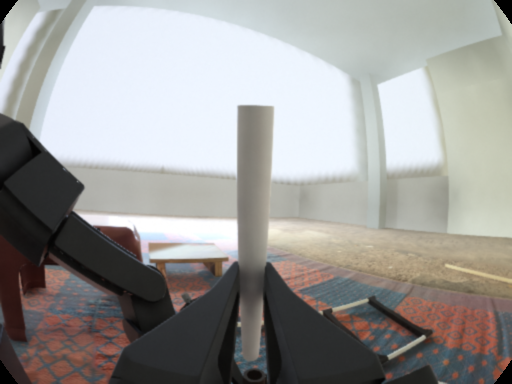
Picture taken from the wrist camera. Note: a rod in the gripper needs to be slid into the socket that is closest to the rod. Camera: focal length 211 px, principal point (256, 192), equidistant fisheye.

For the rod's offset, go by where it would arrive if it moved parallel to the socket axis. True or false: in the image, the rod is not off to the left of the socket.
False
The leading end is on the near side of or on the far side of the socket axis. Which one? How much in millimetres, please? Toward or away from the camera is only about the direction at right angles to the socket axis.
0 mm
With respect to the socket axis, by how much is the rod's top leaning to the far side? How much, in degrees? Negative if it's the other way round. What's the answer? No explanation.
-24.5
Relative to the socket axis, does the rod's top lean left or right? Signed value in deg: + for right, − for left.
-0.4
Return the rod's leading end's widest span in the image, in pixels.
16
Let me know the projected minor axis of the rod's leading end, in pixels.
13
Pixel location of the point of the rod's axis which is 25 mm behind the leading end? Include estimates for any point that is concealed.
(250, 341)
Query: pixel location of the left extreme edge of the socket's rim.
(246, 374)
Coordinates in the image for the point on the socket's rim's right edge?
(262, 375)
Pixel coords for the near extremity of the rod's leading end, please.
(250, 361)
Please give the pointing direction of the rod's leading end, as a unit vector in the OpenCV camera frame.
[-0.02, 0.93, 0.37]
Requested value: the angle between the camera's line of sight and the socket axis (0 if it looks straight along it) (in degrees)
42.9
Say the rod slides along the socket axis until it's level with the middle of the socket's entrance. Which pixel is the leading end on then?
(249, 375)
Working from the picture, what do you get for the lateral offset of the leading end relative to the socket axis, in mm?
4
